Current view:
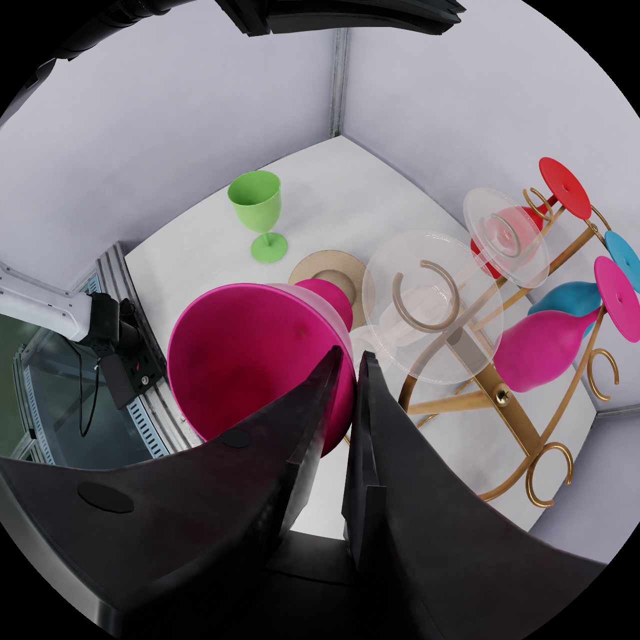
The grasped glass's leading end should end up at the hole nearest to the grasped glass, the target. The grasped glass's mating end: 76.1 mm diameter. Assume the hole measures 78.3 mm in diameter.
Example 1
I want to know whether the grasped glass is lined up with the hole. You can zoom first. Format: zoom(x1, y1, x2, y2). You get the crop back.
zoom(150, 230, 440, 520)
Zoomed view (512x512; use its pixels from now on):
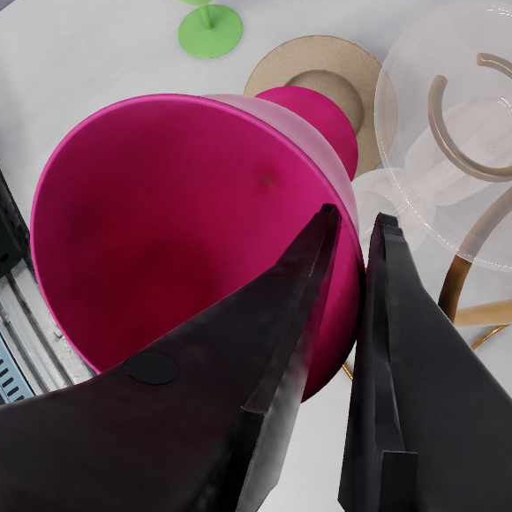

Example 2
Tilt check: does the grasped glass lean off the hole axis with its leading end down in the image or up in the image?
down

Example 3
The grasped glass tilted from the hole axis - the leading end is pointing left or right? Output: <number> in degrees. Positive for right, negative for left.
0

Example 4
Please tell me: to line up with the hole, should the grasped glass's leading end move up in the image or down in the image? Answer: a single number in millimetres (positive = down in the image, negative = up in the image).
0.7

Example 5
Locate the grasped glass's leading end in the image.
[290, 153]

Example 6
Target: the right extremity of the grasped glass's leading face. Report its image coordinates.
[358, 156]

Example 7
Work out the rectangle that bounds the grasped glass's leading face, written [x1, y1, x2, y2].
[225, 86, 358, 218]

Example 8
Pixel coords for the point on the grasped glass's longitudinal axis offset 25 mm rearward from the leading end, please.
[282, 162]

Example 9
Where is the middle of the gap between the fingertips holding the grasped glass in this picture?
[362, 212]

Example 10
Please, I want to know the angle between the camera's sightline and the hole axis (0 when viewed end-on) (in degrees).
11

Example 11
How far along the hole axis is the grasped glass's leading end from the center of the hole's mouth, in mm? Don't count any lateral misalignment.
Unclear from nearly end-on: roughly 136 to 177 mm. A look from the side would help.

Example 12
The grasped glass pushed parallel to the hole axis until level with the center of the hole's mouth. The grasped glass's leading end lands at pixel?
[316, 114]

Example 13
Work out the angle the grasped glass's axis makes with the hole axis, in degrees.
4
